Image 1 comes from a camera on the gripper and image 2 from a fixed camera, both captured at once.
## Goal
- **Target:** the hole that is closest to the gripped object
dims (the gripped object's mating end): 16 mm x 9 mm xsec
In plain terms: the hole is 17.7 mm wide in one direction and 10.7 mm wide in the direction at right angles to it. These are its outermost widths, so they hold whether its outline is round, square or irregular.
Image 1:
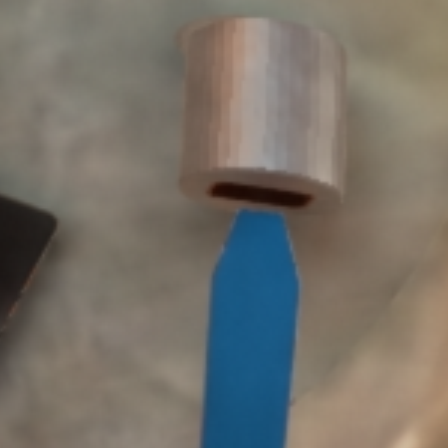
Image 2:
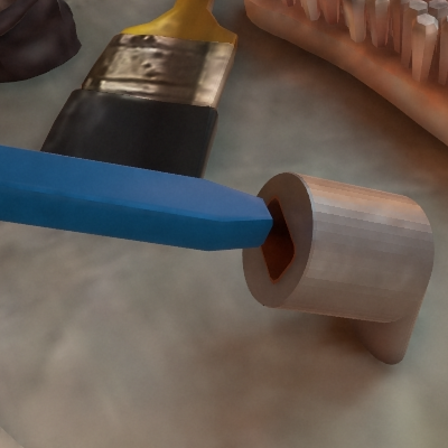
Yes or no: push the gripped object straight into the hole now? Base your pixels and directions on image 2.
No. Roll the gripped object 9° clockwise, as seen from its rear end. Move the gripped object 2.9 mm toward the bottom of the picture and 1.9 mm further from the camera. Then slide it straight in.
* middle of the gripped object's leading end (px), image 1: [259, 213]
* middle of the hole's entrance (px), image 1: [260, 195]
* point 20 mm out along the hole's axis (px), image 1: [254, 298]
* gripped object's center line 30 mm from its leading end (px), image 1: [248, 375]
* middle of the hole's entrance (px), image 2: [274, 238]
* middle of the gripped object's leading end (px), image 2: [262, 223]
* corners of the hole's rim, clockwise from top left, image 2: [275, 193], [296, 254], [272, 285], [254, 225]
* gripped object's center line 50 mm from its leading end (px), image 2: [30, 186]
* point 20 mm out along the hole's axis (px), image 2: [191, 224]
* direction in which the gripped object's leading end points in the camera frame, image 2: [0.94, 0.15, 0.30]
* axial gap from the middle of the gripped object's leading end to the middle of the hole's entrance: 4.6 mm
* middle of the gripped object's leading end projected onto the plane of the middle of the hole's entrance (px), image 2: [280, 226]
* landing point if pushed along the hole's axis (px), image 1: [261, 190]
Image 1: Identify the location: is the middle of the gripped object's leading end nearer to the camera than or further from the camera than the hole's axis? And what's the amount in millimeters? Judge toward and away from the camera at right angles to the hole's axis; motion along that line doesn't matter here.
nearer, 3.4 mm
